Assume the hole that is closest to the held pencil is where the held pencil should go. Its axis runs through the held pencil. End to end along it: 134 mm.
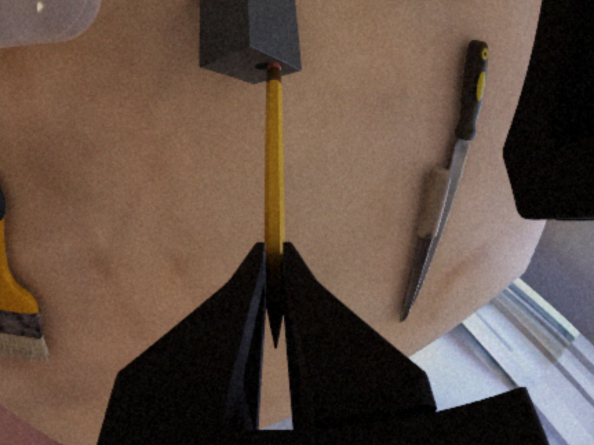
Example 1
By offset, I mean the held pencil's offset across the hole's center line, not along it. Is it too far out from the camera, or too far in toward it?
Too far in toward the camera, 9 mm.
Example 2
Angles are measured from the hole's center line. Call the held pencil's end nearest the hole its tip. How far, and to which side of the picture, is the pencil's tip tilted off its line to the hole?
3° to the right
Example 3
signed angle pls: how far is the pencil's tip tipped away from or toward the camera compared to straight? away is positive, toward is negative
+27°
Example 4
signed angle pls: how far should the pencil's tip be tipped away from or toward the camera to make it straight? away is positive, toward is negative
-27°
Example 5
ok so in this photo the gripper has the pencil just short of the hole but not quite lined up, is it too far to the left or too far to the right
too far to the right
